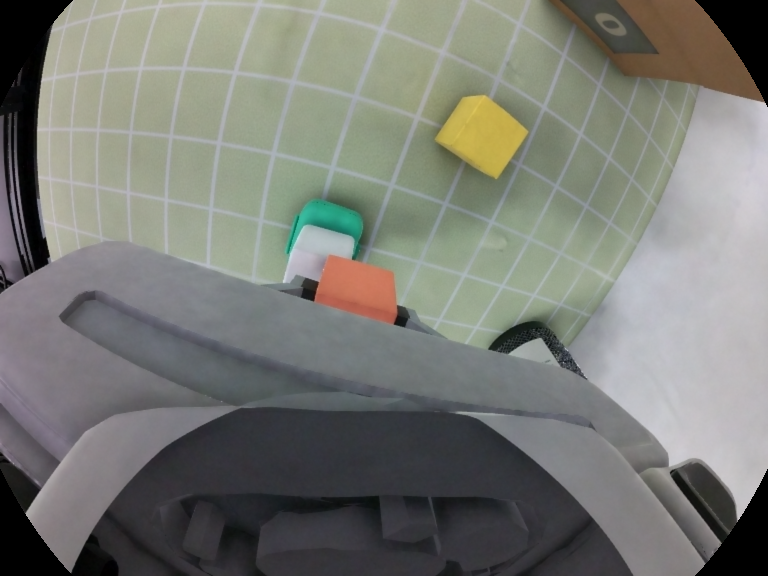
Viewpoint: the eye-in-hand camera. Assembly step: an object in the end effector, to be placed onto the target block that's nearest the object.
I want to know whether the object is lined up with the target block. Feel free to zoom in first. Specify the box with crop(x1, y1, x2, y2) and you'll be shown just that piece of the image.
crop(230, 130, 500, 400)
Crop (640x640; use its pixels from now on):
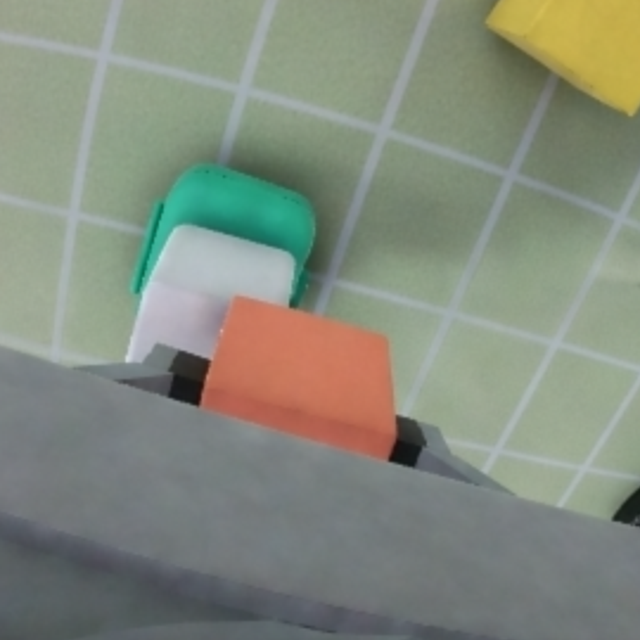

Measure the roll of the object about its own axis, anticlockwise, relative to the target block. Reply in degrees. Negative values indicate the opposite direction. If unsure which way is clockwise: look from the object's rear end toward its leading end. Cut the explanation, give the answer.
+4

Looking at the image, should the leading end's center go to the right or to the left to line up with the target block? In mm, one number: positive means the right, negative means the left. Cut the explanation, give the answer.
-22

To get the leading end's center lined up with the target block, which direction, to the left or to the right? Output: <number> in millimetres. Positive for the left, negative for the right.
+22

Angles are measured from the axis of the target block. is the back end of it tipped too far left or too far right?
left

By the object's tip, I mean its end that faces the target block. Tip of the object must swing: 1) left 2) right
1

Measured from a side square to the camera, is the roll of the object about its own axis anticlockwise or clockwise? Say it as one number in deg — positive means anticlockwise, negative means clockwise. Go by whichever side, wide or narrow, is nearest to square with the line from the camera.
-5

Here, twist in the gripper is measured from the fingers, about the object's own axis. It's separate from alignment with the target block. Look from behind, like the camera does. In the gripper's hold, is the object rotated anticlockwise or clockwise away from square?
It's rotated anticlockwise by 4 degrees.

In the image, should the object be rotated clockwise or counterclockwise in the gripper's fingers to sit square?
clockwise

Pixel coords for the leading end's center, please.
(293, 380)

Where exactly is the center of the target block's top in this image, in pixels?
(198, 357)

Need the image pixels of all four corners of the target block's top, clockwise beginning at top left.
(142, 277), (289, 316), (250, 428), (118, 395)

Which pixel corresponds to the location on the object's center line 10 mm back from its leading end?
(289, 406)

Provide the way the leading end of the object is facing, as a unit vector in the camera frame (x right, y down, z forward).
[0.01, -0.55, 0.84]

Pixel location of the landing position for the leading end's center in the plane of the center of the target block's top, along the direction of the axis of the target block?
(293, 369)
